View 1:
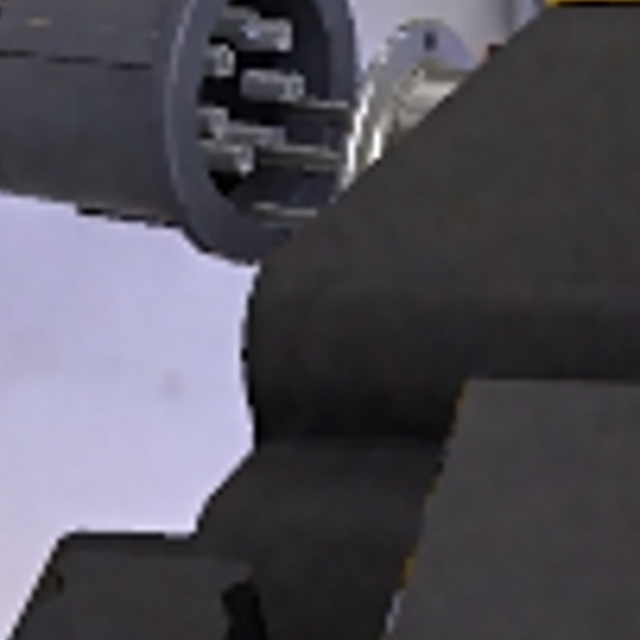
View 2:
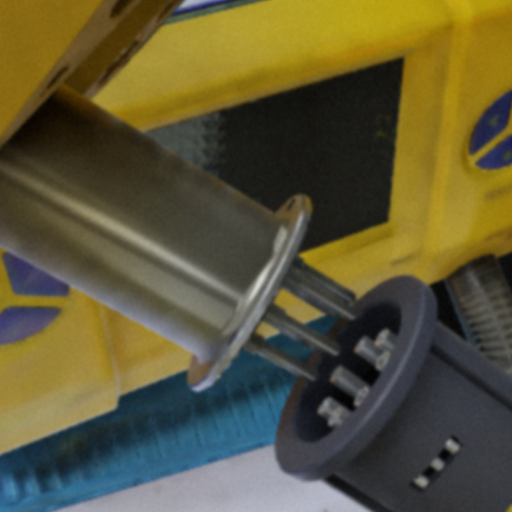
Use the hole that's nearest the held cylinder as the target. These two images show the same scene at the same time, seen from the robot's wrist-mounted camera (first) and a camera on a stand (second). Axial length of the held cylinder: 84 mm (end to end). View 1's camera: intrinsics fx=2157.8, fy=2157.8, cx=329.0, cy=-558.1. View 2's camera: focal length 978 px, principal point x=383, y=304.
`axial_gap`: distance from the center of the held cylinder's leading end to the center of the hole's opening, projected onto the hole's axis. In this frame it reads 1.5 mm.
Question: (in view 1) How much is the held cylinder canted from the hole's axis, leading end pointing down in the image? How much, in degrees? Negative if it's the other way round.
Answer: 0.0
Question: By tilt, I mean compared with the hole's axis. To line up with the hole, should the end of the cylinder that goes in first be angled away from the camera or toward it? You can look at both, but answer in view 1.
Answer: away
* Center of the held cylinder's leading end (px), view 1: x=285, y=170
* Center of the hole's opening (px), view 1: x=270, y=92
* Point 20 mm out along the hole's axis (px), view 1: x=458, y=112
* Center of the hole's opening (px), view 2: x=345, y=369
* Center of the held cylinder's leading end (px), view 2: x=332, y=340
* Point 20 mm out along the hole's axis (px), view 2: x=217, y=281
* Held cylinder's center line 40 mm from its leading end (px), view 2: x=59, y=181
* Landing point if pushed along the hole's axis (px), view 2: x=341, y=346
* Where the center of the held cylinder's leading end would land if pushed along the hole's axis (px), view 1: x=272, y=168
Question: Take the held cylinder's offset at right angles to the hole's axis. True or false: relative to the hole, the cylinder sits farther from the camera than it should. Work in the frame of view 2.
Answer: True
